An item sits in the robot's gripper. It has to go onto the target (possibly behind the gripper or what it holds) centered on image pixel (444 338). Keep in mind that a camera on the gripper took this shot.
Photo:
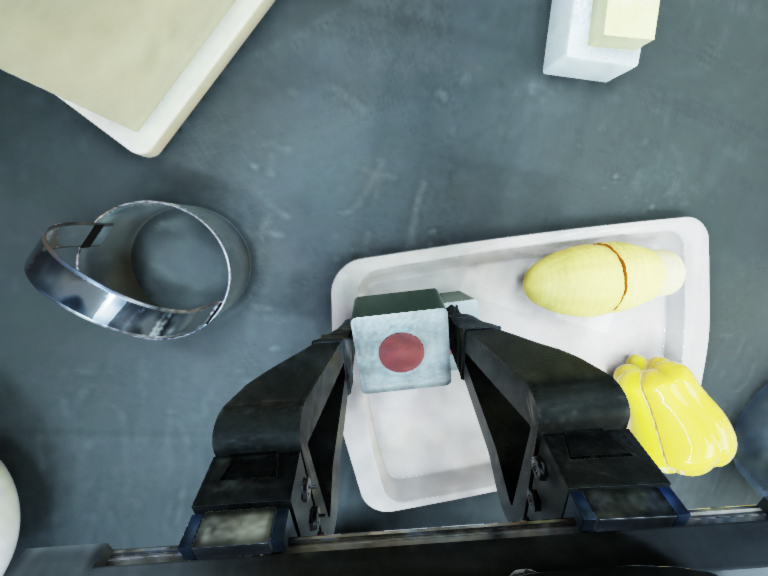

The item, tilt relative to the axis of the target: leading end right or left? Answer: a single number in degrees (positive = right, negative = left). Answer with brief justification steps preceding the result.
Leading end at [399, 327]
20 mm back along its center line: [402, 351]
If it were straight, that would be at [408, 342]
The difference has a component of 5.8 px left
At about 2.43 px/mm, that's 5.8 / 2.43 = 2.4 mm
Its back end leans asin(2.4 / 20) = 7° that way, so its leading end points right
Answer: 7
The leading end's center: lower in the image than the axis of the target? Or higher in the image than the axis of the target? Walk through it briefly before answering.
Leading end at [399, 327], target at [444, 338]
Gap along the axis ≈ 6.0 mm
Pushed straight on, it lands at [397, 323]
Its miss has a component of 17.1 px up in the image
Scale that way ≈ 1.97 px/mm
Offset = 17.1 / 1.97 = 8.7 mm
Answer: Higher
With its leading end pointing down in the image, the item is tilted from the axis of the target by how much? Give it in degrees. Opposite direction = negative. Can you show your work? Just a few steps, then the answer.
Leading end at [399, 327]
20 mm back along its center line: [402, 351]
If it were straight, that would be at [408, 342]
The difference has a component of 8.3 px down in the image
At about 2.35 px/mm, that's 8.3 / 2.35 = 3.5 mm
Its back end leans asin(3.5 / 20) = 10° that way, so its leading end points up in the image
Answer: -10
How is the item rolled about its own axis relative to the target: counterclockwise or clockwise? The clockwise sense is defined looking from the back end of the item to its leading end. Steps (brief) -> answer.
Across its leading end, its midline runs from [359, 332] to [440, 323]
Matched to the target, that would run from [358, 330] to [440, 324]
So it's rolled about 2° counterclockwise
Answer: Counterclockwise
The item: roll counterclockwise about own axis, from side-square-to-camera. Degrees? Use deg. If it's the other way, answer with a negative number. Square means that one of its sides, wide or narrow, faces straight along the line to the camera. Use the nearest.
-1
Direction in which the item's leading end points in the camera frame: [-0.02, -0.36, 0.93]
